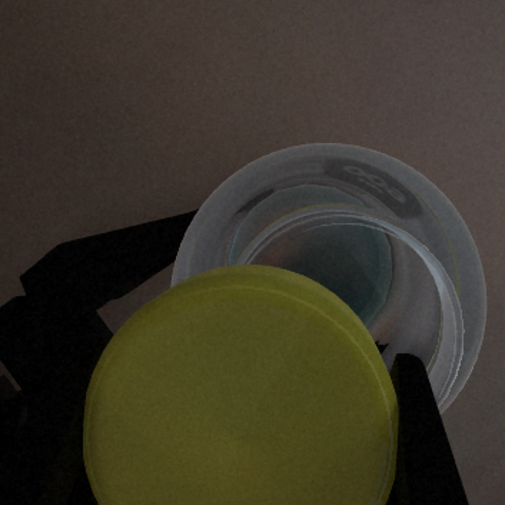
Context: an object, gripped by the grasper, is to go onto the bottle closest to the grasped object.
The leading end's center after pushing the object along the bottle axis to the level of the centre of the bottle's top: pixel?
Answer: (250, 397)
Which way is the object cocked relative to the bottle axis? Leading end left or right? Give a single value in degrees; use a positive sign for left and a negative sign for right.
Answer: -1
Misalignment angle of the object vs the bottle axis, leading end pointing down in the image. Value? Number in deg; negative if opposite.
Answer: -2
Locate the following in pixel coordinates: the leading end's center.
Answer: (249, 402)
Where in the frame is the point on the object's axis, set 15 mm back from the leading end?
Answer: (240, 432)
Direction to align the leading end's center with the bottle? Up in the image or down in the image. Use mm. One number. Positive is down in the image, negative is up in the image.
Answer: -10
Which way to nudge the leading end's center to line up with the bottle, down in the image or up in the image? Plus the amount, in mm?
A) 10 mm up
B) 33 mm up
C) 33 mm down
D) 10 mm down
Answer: A
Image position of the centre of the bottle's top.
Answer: (343, 334)
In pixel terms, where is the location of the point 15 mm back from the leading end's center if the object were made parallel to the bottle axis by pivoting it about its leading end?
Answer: (241, 429)
